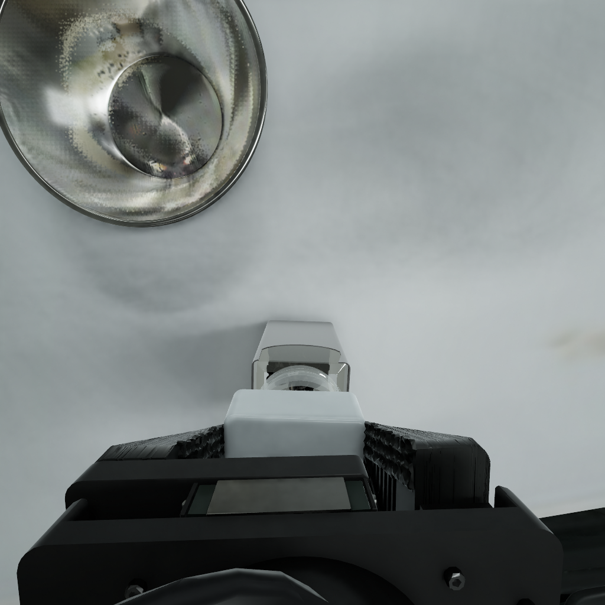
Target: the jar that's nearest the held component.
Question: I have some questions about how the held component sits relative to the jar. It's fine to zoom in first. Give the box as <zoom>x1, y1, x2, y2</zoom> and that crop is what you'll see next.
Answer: <zoom>210, 350, 390, 530</zoom>
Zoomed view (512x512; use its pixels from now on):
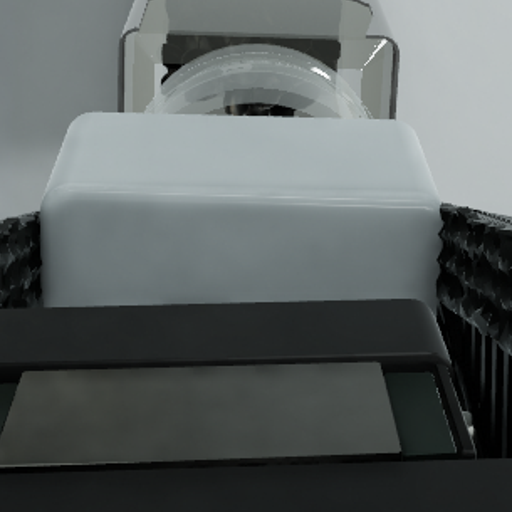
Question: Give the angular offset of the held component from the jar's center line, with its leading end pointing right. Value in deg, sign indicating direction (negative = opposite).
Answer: -1
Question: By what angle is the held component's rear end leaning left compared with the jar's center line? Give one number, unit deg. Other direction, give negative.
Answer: -1
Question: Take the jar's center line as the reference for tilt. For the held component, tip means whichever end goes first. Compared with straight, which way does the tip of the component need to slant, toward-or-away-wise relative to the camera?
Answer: Away from the camera
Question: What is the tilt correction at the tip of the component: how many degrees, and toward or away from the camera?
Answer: 2° away from the camera
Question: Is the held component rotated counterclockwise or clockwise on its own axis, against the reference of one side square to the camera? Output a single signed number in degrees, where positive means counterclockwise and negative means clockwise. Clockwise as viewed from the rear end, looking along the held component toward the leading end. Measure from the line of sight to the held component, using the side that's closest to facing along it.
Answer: -1
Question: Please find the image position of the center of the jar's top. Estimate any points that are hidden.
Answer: (255, 215)
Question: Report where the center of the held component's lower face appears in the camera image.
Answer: (238, 271)
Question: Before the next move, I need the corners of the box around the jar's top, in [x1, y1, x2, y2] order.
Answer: [121, 89, 387, 334]
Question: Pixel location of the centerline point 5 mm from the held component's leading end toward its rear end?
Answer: (238, 290)
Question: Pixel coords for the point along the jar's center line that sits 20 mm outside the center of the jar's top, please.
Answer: (255, 277)
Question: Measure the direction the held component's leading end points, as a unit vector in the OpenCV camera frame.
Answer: [-0.02, -0.21, 0.98]
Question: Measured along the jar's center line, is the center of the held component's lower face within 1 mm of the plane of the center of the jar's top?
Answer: no
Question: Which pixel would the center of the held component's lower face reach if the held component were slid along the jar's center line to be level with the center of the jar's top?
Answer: (240, 218)
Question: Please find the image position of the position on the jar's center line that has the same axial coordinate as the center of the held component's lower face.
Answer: (255, 268)
